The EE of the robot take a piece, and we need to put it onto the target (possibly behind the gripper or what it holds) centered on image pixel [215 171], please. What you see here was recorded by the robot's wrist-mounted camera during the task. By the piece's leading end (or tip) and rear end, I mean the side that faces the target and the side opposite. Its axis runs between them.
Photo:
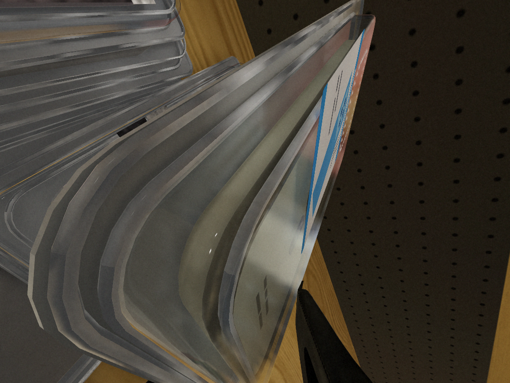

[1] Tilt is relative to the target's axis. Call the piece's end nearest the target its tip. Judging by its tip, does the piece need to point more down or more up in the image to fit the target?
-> down

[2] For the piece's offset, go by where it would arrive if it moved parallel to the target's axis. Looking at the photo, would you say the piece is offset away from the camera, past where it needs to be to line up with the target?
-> Yes

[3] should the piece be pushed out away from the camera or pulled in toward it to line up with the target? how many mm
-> pulled in toward the camera, 8.0 mm

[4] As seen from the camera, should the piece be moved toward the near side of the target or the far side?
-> near

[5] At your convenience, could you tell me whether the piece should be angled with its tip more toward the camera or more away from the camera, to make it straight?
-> Away

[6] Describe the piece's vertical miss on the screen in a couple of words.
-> Too far up

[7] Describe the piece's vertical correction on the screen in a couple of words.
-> Move it down
